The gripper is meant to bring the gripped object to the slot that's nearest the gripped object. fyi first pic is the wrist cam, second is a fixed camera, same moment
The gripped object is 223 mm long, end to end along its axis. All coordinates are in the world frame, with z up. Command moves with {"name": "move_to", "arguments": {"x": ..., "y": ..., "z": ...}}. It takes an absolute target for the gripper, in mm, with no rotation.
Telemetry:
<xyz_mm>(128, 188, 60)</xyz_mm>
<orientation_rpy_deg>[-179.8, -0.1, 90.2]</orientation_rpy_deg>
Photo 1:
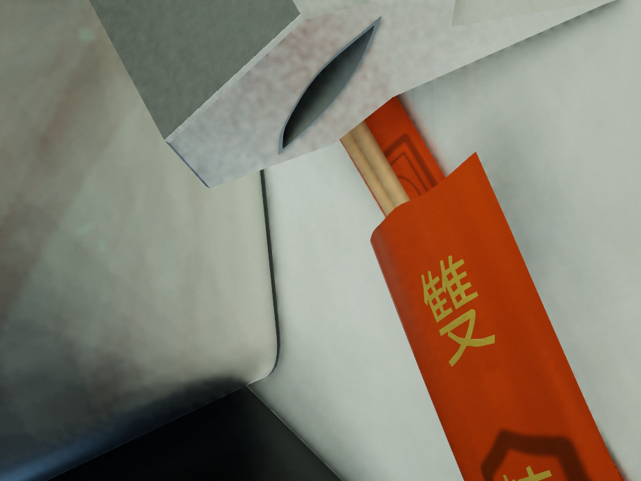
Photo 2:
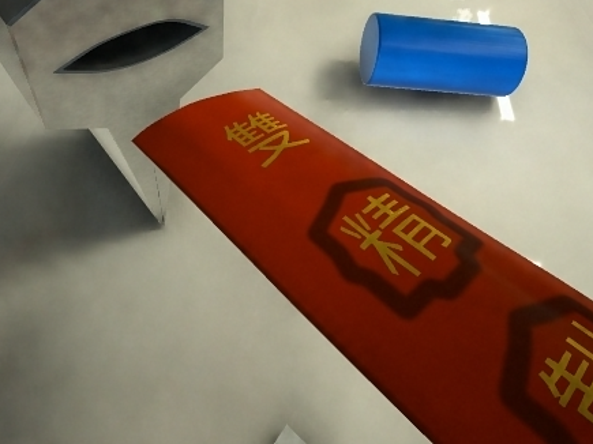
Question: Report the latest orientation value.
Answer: [-179.8, -0.1, 90.2]
